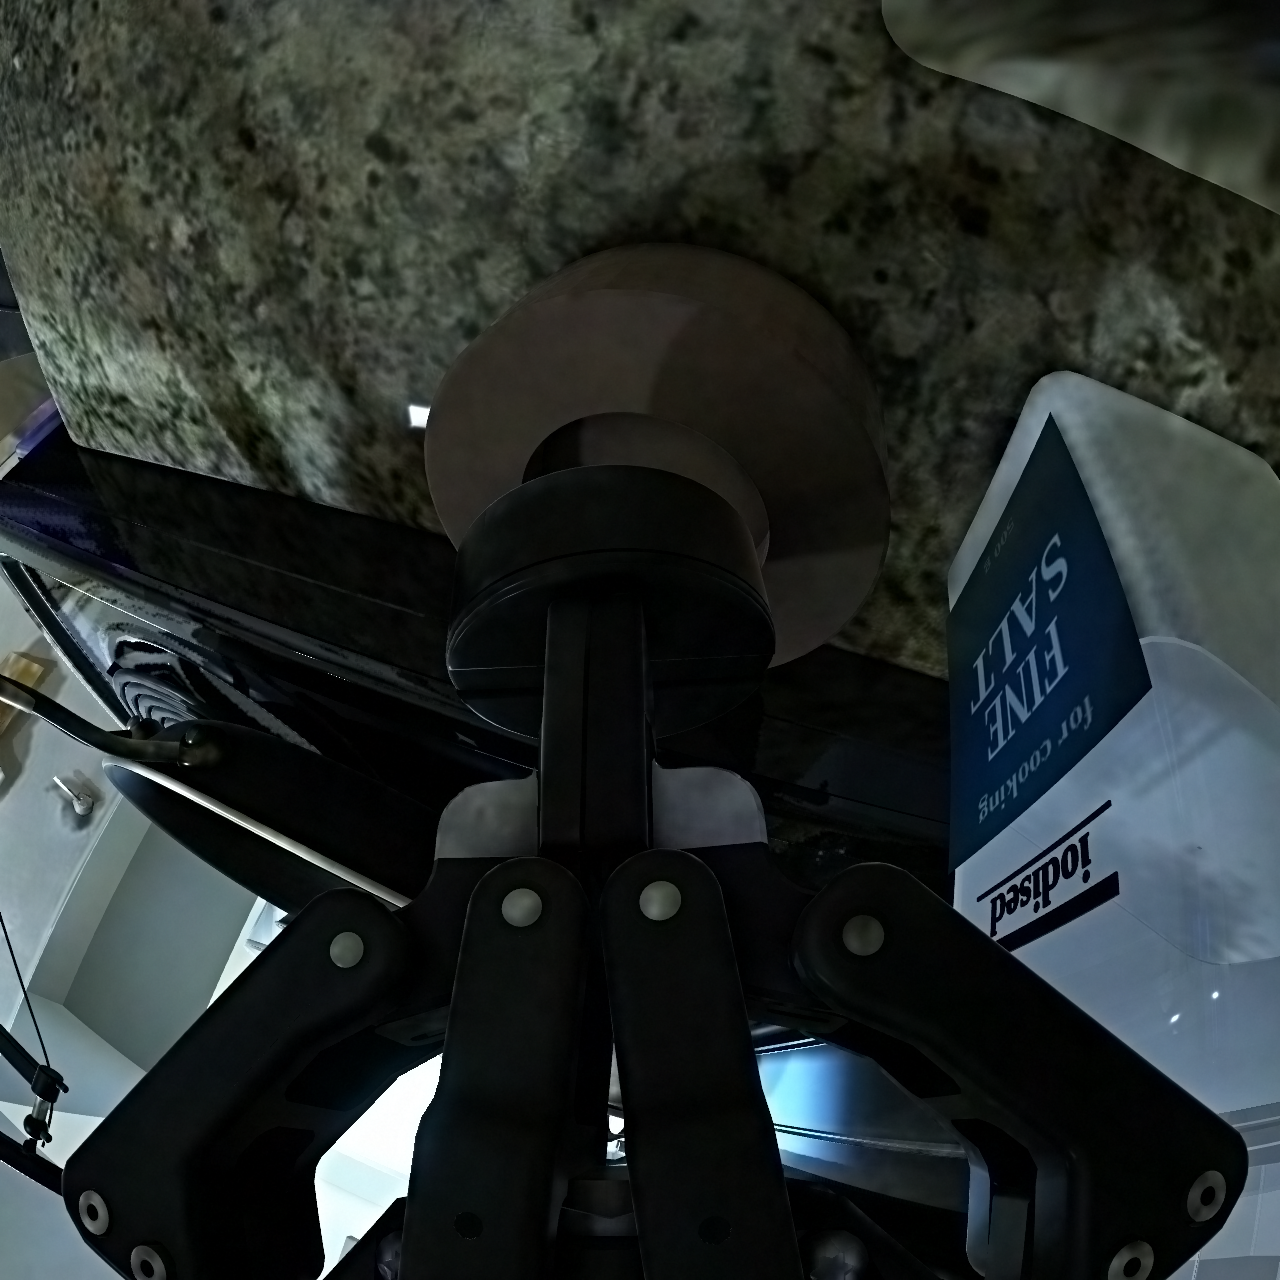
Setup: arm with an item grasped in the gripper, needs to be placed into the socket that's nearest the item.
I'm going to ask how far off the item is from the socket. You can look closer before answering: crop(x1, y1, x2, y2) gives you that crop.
crop(390, 290, 930, 830)
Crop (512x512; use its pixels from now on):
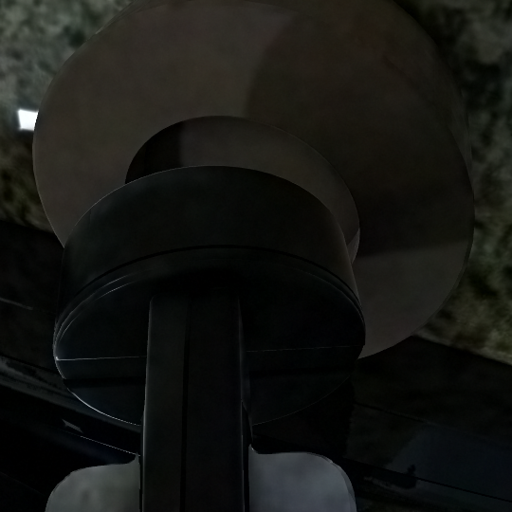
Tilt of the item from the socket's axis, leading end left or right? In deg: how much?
Left, 21.1 deg
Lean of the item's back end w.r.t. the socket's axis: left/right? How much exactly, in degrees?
Right, 21.1 deg
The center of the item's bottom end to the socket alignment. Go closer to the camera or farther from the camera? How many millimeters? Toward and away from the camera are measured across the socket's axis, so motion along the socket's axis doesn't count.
Farther, 7.1 mm
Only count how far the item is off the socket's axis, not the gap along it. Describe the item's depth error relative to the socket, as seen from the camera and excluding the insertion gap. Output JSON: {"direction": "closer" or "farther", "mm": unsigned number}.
{"direction": "closer", "mm": 7.1}
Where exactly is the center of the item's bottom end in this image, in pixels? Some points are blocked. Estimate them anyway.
[204, 271]
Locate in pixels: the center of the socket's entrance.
[237, 222]
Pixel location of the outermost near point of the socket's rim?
[279, 128]
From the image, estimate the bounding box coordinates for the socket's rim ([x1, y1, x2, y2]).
[124, 115, 359, 307]
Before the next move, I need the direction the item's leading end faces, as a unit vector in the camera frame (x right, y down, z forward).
[-0.09, -0.83, 0.55]
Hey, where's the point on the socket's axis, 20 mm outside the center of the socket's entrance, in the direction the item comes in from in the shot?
[212, 283]
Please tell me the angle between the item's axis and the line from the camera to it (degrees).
51.0 deg
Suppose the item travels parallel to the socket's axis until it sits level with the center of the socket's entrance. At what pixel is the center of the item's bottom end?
[237, 197]
